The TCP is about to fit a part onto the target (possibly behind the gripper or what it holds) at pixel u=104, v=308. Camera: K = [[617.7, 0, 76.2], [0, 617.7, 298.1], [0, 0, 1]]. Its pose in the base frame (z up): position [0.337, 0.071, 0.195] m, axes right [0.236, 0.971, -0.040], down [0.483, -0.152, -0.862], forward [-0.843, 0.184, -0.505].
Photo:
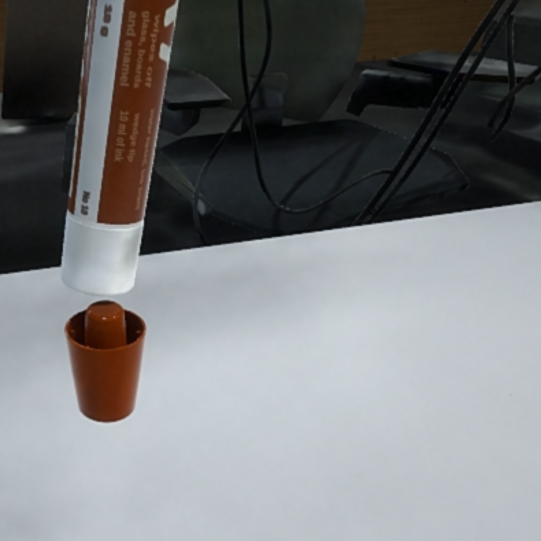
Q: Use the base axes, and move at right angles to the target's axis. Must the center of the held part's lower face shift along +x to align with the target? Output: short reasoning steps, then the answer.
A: Move right ≈ 1.7 mm, along [0.26, 0.97, 0.00]
Move to the far side ≈ -8.7 mm, along [-0.97, 0.26, 0.00]
x: 1.7 × 0.26 + -8.7 × -0.97 = 8.9 mm
=> yes
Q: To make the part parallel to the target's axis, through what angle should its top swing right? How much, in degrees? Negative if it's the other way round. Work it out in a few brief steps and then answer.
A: Lower end at (96, 280)
50 mm back along its center line: (125, 59)
If it were straight, that would be at (91, 60)
The difference has a component of 35.1 px right
At about 4.95 px/mm, that's 35.1 / 4.95 = 7.1 mm
Its top leans asin(7.1 / 50) = 8° that way, so its lower end points left
=> -8
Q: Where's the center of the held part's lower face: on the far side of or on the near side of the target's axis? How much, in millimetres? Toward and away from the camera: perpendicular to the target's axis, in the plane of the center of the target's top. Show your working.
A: Lower end at (96, 280), target at (104, 308)
Gap along the axis ≈ 2.6 mm
Pushed straight on, it lands at (97, 289)
Its miss has a component of 18.6 px to the far side
Scale that way ≈ 2.15 px/mm
Offset = 18.6 / 2.15 = 8.7 mm
=> 8.7 mm to the far side
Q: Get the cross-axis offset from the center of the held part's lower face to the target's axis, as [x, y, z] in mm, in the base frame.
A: [8.8, -0.6, 0.0]
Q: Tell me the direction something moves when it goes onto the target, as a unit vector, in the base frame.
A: [0.00, 0.00, -1.00]
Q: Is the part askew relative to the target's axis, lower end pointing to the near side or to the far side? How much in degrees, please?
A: 5 deg to the near side
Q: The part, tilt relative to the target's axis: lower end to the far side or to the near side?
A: near side
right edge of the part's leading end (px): (133, 284)
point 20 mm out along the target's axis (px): (103, 228)
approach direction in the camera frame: [0.04, 0.86, 0.50]
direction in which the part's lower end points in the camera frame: [-0.10, 0.89, 0.43]
